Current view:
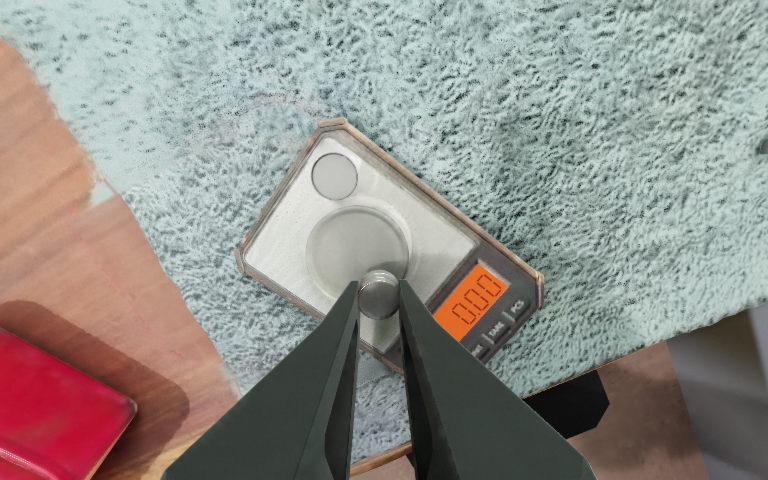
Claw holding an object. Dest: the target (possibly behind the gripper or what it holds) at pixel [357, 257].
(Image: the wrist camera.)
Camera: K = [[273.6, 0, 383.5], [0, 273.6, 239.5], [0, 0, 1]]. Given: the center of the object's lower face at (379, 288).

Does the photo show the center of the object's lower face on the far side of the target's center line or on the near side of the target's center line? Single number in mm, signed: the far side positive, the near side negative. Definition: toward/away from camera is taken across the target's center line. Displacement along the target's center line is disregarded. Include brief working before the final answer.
Leading end at (379, 288), target at (357, 257)
Gap along the axis ≈ 8.9 mm
Pushed straight on, it lands at (379, 280)
Its miss has a component of 19.5 px to the far side
Scale that way ≈ 2.14 px/mm
Offset = 19.5 / 2.14 = 9.1 mm
Final answer: +9.1
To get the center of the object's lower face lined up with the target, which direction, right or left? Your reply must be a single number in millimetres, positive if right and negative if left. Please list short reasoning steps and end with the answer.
Leading end at (379, 288), target at (357, 257)
Gap along the axis ≈ 8.9 mm
Pushed straight on, it lands at (379, 280)
Its miss has a component of 24.9 px right
Scale that way ≈ 2.25 px/mm
Offset = 24.9 / 2.25 = 11.1 mm
Final answer: -11.1
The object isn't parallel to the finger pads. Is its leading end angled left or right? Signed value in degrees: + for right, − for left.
0
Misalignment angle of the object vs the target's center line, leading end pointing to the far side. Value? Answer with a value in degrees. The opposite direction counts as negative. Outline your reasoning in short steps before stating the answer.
If it were straight, the object would be seen about 23° from end-on
It's seen about 26° from end-on
Its rear end leans 26 - 23 = 3° to the far side, so its leading end points to the near side
Final answer: -3
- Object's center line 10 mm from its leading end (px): (378, 299)
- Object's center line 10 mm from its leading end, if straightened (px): (378, 298)
